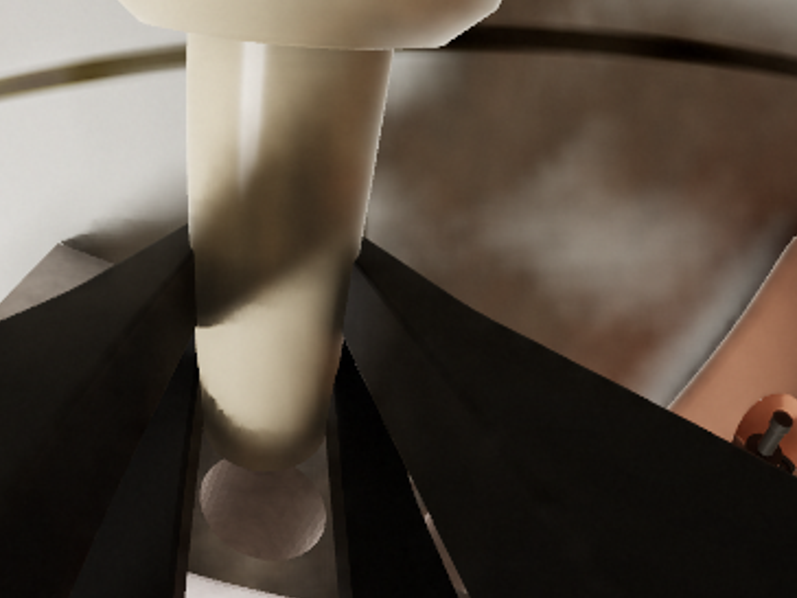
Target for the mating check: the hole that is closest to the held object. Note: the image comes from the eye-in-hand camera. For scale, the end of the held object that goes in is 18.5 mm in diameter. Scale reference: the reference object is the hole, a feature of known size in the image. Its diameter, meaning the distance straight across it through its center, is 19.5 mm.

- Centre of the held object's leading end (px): x=264, y=427
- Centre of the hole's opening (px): x=264, y=503
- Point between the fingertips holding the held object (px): x=270, y=264
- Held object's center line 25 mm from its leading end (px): x=272, y=279
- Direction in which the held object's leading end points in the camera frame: [-0.11, 0.87, 0.49]
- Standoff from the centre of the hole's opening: 11.6 mm
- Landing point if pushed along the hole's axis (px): x=244, y=472

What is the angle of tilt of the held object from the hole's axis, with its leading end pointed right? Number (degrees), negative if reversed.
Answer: 13

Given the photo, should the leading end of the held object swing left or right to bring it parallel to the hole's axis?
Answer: Left

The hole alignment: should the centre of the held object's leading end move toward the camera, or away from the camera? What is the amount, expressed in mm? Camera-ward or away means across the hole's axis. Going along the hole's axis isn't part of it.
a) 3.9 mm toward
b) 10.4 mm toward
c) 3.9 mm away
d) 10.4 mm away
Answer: a

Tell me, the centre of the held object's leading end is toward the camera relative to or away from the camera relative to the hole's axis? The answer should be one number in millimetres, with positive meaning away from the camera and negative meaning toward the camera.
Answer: 3.9

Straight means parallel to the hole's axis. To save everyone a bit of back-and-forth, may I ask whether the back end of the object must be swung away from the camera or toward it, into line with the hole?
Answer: Away
